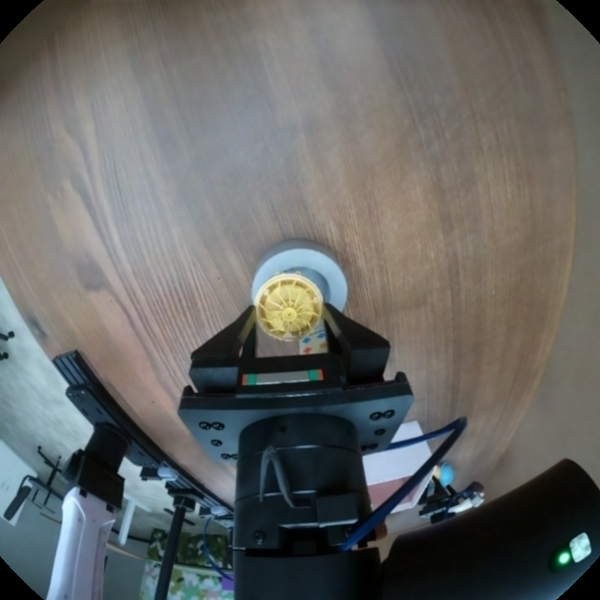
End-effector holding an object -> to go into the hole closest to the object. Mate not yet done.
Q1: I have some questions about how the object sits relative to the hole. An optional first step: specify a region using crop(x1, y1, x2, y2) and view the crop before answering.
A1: crop(210, 240, 360, 390)
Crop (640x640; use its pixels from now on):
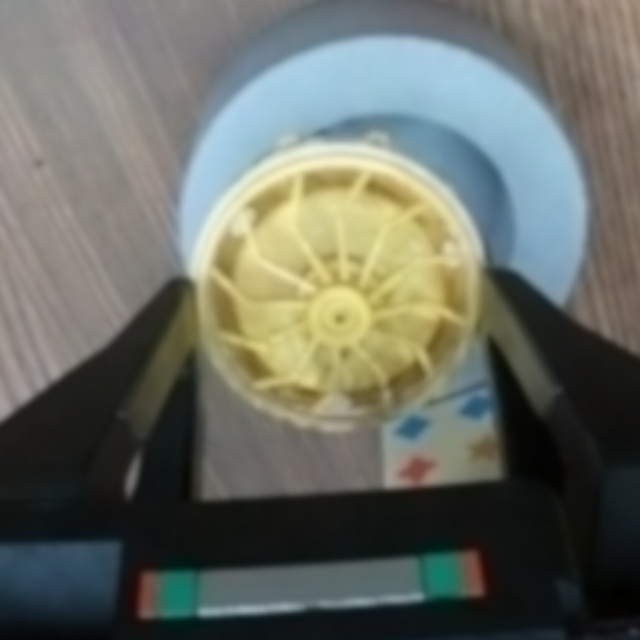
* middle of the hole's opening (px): (385, 237)
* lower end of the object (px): (338, 257)
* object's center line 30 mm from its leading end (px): (339, 305)
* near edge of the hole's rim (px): (377, 112)
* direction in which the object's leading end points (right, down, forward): [-0.05, -0.26, 0.96]
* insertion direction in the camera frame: [-0.05, -0.46, 0.89]
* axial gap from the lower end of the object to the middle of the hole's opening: 9.0 mm
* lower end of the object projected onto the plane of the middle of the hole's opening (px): (337, 235)
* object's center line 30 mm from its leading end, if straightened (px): (341, 340)

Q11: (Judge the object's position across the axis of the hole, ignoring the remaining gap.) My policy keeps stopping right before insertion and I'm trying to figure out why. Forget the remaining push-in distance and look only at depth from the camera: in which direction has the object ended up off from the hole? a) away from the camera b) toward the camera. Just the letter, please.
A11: b

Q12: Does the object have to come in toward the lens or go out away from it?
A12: out

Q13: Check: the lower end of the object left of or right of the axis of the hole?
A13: left

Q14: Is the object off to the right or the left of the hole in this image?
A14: The left

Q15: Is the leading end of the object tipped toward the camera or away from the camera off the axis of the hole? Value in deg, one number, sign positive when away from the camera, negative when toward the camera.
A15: 12

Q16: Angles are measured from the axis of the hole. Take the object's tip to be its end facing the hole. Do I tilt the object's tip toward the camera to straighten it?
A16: Yes.
